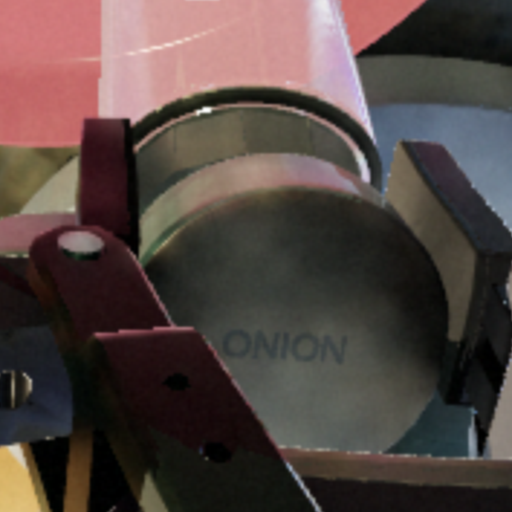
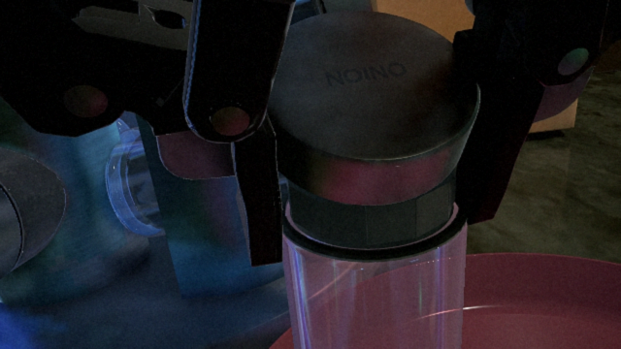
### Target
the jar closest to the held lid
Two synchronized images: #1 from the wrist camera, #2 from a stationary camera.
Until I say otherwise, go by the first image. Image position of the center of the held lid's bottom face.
x=266, y=301

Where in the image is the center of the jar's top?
x=245, y=244

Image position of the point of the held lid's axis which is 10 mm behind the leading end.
x=279, y=334

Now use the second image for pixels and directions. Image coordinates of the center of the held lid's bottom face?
x=359, y=121

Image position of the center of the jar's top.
x=368, y=164

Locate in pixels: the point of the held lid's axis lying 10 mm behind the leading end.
x=365, y=85

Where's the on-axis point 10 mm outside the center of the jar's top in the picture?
x=367, y=121

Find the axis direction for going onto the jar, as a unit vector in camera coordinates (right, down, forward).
[0.09, 0.90, 0.43]

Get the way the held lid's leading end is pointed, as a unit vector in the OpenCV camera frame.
[-0.03, 0.62, 0.79]

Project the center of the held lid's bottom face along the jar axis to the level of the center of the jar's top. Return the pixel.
x=362, y=167

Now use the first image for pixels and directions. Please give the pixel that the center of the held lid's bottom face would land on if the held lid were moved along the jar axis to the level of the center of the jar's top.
x=258, y=242

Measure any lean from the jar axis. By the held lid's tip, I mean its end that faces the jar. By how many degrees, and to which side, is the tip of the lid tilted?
6° to the left

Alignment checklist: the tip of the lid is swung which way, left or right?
left

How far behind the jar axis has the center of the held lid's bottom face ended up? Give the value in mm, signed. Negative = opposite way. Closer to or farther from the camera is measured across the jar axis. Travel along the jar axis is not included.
0

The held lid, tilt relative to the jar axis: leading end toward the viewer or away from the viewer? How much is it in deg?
away, 26°

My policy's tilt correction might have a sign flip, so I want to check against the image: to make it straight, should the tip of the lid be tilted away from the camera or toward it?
The tip should be tilted toward the camera.
